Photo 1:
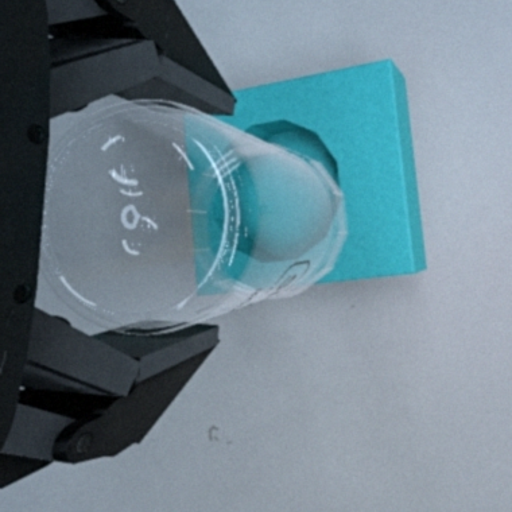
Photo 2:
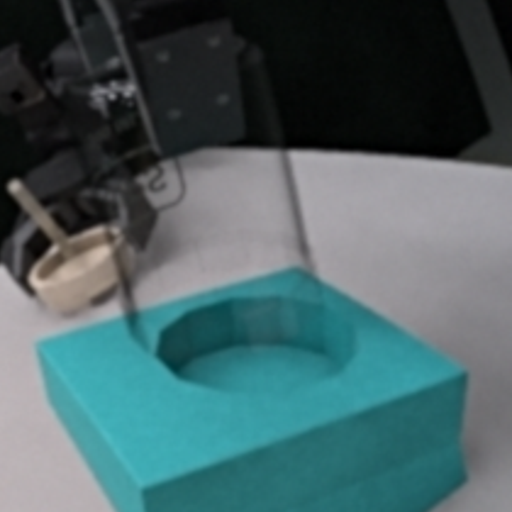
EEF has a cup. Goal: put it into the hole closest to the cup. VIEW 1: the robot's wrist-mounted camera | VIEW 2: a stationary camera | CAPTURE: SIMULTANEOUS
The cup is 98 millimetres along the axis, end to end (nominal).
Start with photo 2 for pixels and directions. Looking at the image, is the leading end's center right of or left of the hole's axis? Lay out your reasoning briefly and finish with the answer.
Leading end at [225, 310], hole at [257, 339]
Gap along the axis ≈ 5.9 mm
Pushed straight in, it lands at [227, 323]
Its miss has a component of 28.7 px left
Scale that way ≈ 2.63 px/mm
Offset = 28.7 / 2.63 = 10.9 mm
Answer: left
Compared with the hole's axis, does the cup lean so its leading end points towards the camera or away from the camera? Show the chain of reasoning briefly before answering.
If it were straight, the cup would be seen about 65° from end-on
It's seen about 63° from end-on
Its rear end leans 65 - 63 = 2° towards the camera, so its leading end points away from the camera
Answer: away
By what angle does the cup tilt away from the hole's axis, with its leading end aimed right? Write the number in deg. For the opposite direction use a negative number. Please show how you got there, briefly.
Leading end at [225, 310]
50 mm back along its center line: [193, 188]
If it were straight, that would be at [211, 183]
The difference has a component of 17.9 px left
At about 2.81 px/mm, that's 17.9 / 2.81 = 6.4 mm
Its rear end leans asin(6.4 / 50) = 7° that way, so its leading end points right
Answer: 7
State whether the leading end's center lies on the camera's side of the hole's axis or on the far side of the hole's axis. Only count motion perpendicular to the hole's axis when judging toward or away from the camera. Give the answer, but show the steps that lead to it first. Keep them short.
Photo 2: leading end at [225, 310], hole at [257, 339]
Photo 1: leading end at [275, 222], hole at [273, 191]
Let g be the gap along the axis, d the offset away from photo 2's camera, and s the offset to the right in photo 2
s ≈ -10.9 mm
In photo 2 it looks 11.5 mm out along the axis: 0.89 g + 0.46 d + 0.01 s = 11.5
In photo 1 it looks 15.8 mm across the axis (down is positive): 0.98 d - 0.19 s = 15.8
Solving: g = 5.8 mm, d = 14.0 mm
Answer: far side
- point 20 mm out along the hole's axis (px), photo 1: [250, 187]
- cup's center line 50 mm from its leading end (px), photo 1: [222, 219]
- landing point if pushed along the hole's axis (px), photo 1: [281, 222]
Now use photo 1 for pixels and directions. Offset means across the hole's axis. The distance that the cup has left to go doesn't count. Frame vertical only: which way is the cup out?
Toward the bottom
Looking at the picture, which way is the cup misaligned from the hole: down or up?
Down
